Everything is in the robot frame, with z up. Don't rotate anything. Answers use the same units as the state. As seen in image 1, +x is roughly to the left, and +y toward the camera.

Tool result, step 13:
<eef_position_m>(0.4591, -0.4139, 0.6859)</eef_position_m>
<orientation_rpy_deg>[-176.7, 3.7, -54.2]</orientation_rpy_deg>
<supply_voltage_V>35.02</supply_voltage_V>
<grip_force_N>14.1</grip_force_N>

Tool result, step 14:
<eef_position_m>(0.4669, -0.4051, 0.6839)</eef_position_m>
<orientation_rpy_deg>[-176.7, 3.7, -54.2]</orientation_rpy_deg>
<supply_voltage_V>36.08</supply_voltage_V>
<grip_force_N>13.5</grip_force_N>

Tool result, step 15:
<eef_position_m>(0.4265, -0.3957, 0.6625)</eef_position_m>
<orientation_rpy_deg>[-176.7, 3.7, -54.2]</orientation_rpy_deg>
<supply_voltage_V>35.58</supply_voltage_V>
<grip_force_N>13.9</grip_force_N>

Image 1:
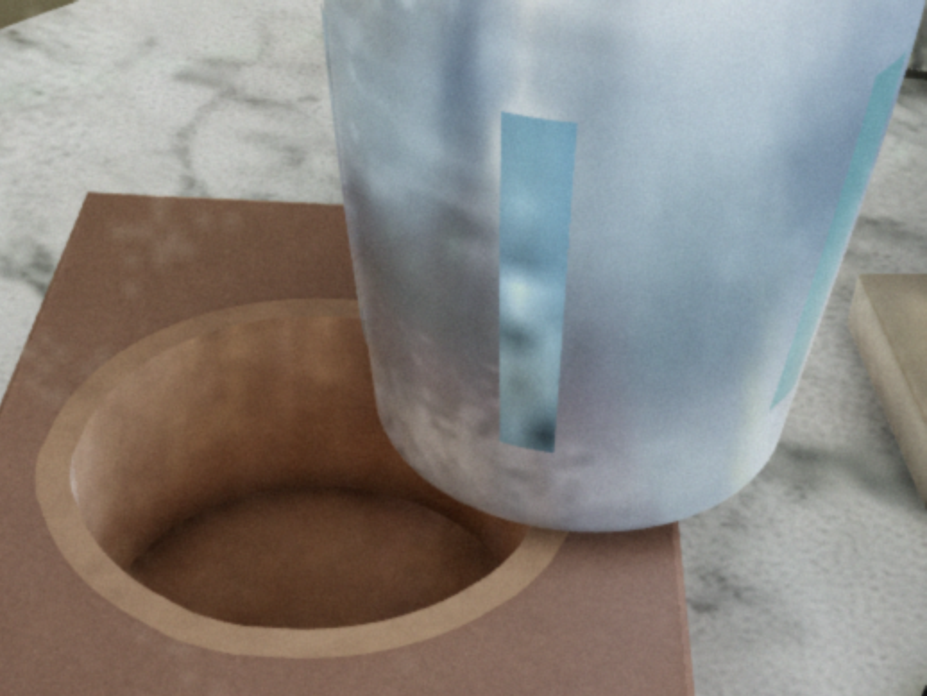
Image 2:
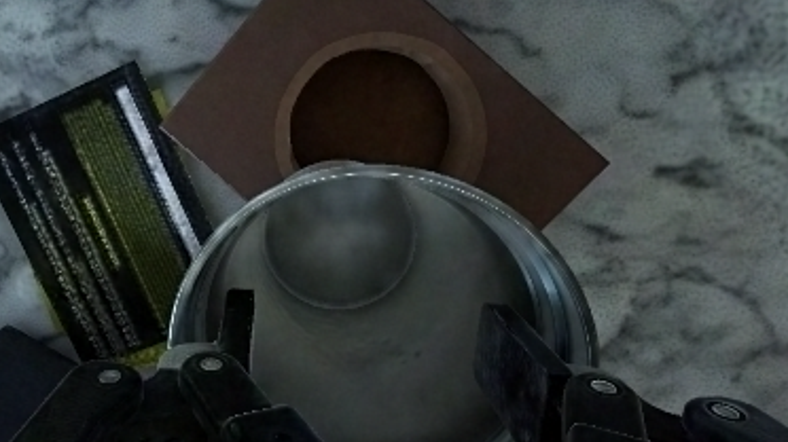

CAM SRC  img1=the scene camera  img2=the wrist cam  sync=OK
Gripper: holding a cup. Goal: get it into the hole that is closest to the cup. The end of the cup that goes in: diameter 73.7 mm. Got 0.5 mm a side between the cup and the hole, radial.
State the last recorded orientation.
[-176.7, 3.7, -54.2]
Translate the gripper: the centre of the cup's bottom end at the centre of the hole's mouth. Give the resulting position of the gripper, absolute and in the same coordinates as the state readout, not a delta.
(0.4678, -0.3819, 0.6619)
